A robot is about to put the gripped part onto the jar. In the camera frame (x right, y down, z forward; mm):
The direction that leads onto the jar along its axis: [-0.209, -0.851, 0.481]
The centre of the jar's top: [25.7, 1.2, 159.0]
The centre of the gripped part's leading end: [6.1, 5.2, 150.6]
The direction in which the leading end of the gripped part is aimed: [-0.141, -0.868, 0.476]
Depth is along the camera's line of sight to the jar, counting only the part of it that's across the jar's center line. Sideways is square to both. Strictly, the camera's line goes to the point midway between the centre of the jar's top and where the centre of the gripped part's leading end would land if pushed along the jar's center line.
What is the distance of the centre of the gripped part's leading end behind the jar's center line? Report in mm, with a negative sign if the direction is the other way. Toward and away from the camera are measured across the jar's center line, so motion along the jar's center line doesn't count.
-10
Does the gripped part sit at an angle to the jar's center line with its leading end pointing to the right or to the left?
right
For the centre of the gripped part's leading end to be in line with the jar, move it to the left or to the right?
right
